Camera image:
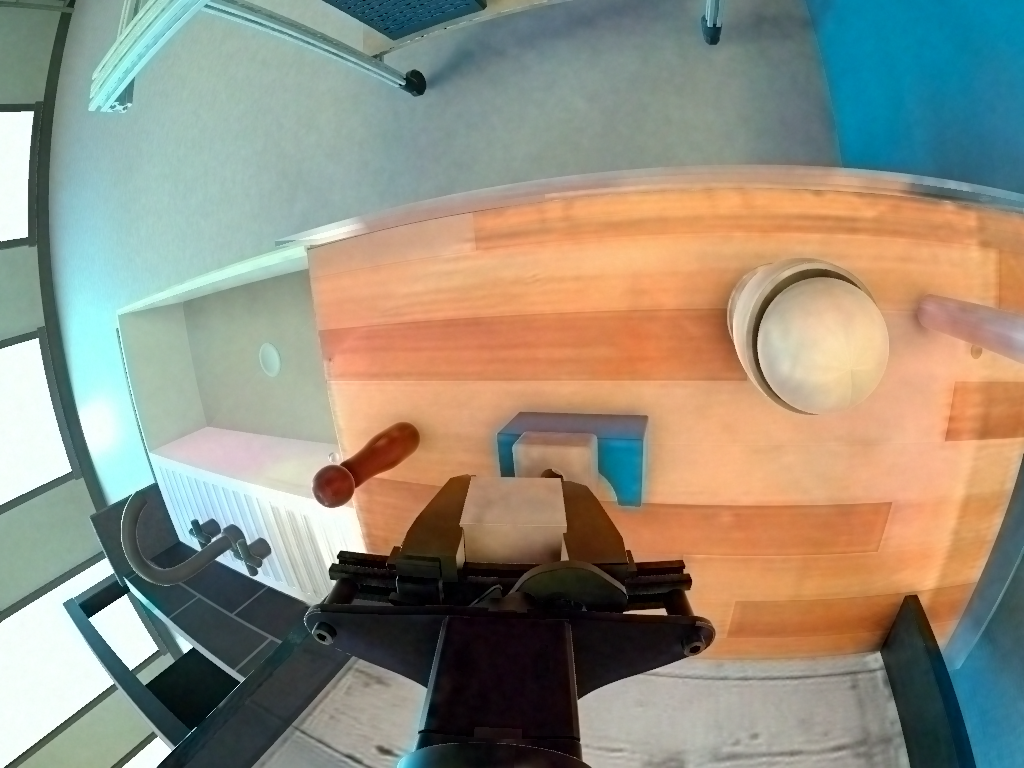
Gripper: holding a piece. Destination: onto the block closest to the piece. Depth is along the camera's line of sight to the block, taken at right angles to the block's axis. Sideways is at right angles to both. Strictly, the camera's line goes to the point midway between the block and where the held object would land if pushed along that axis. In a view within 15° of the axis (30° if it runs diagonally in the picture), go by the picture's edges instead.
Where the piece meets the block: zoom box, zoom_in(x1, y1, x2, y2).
zoom_in(410, 390, 610, 590)
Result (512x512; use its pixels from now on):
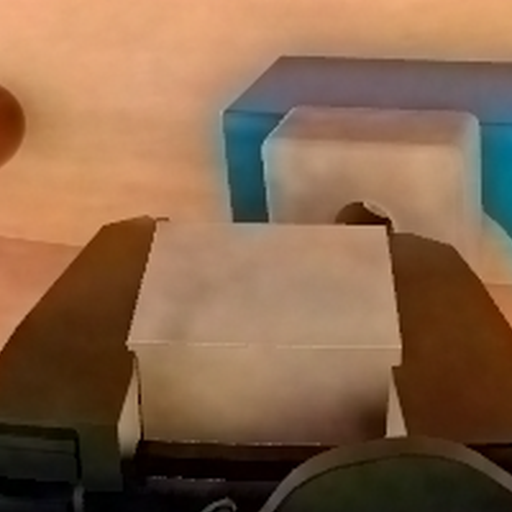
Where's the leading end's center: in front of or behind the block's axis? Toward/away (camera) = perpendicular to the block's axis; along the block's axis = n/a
Behind
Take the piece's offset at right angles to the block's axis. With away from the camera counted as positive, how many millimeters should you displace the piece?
-6.4 mm
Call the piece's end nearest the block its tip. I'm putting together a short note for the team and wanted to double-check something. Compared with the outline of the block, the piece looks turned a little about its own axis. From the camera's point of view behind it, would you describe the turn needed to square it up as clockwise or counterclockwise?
Counterclockwise
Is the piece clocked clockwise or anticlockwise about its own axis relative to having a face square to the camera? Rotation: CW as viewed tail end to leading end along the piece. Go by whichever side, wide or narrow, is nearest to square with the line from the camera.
Anticlockwise
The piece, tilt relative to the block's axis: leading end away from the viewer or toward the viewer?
Away
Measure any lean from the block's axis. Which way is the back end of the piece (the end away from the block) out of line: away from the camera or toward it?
Toward it
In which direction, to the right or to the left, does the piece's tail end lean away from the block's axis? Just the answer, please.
Right
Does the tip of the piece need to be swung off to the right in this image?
Yes.
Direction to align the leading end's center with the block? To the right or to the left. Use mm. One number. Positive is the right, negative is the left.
4.9
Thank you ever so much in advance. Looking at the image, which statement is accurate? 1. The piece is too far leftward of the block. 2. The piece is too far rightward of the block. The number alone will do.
1
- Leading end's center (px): (270, 316)
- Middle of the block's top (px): (363, 234)
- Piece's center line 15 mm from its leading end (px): (267, 380)
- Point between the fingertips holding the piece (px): (271, 307)
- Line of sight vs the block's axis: 32°
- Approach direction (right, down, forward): [0.35, -0.27, 0.90]
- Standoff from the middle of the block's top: 20.0 mm
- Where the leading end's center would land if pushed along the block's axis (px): (316, 248)
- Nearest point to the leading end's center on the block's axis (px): (322, 303)
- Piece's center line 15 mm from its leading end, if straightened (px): (229, 377)
